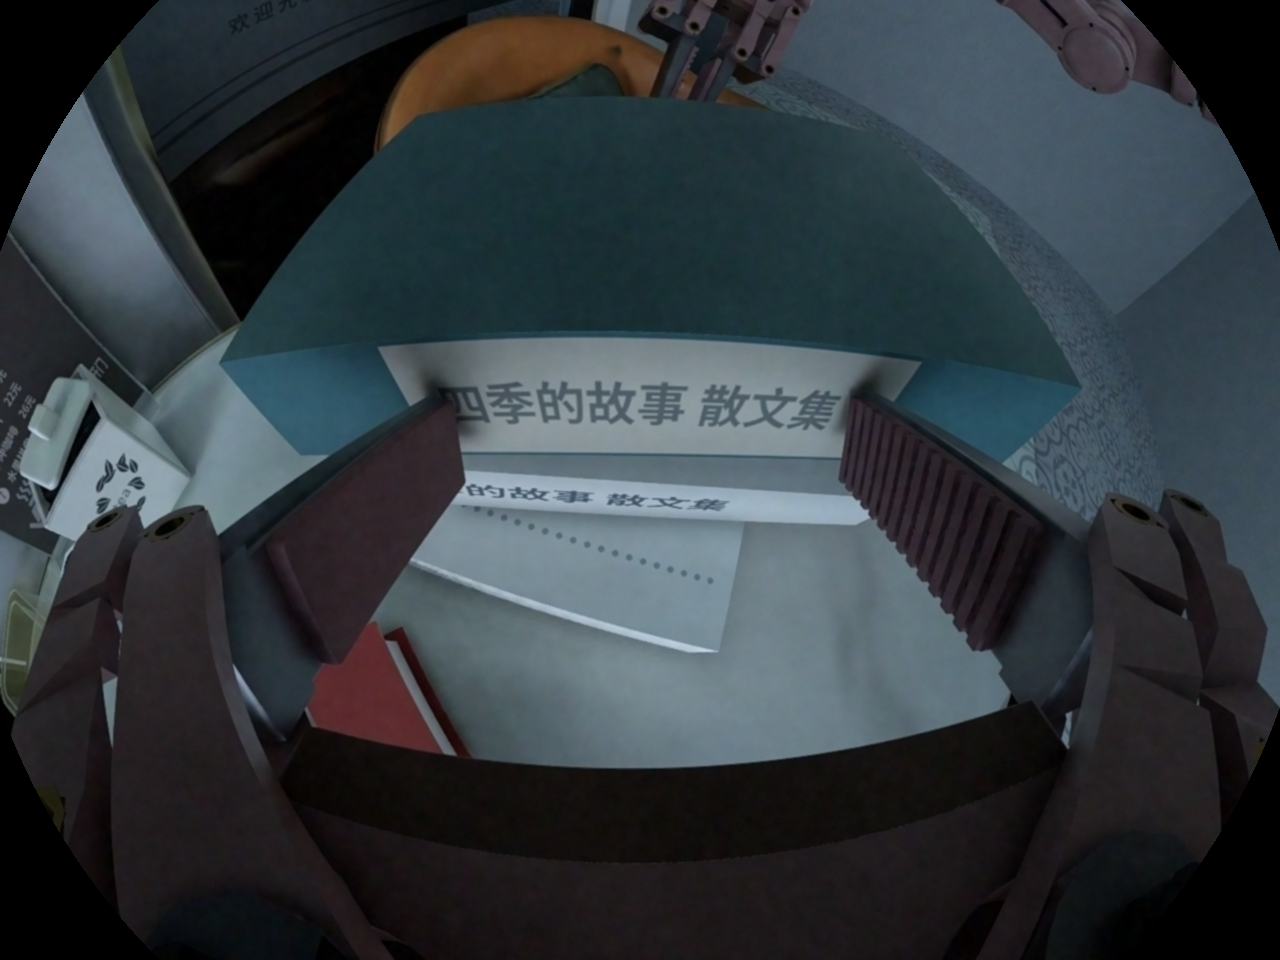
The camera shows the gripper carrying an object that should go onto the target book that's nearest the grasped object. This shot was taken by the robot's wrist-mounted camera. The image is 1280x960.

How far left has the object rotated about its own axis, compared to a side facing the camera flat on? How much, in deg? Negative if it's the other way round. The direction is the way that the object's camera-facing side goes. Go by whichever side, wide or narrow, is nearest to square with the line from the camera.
-6
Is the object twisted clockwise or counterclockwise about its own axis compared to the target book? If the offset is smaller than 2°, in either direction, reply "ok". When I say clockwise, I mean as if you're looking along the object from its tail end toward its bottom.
ok
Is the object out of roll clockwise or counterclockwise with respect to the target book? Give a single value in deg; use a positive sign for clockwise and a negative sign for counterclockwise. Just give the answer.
+1
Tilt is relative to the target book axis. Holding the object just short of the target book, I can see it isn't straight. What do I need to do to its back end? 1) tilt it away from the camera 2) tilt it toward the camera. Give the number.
2
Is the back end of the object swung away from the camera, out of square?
Yes
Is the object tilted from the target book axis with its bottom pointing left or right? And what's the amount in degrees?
Right, 10°
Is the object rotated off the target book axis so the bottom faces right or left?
Right
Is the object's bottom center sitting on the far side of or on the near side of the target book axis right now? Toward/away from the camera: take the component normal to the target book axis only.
Near side
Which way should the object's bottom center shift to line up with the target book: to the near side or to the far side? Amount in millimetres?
Far side, 11.7 mm
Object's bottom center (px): (662, 269)
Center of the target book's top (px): (645, 312)
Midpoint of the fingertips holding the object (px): (651, 416)
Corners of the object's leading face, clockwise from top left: (435, 189), (864, 207), (999, 465), (300, 455)
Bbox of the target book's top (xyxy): [324, 192, 906, 500]
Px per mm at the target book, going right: 2.4
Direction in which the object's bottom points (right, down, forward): [-0.04, 0.47, 0.88]
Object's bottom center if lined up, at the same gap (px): (666, 249)
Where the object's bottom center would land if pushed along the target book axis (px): (642, 332)
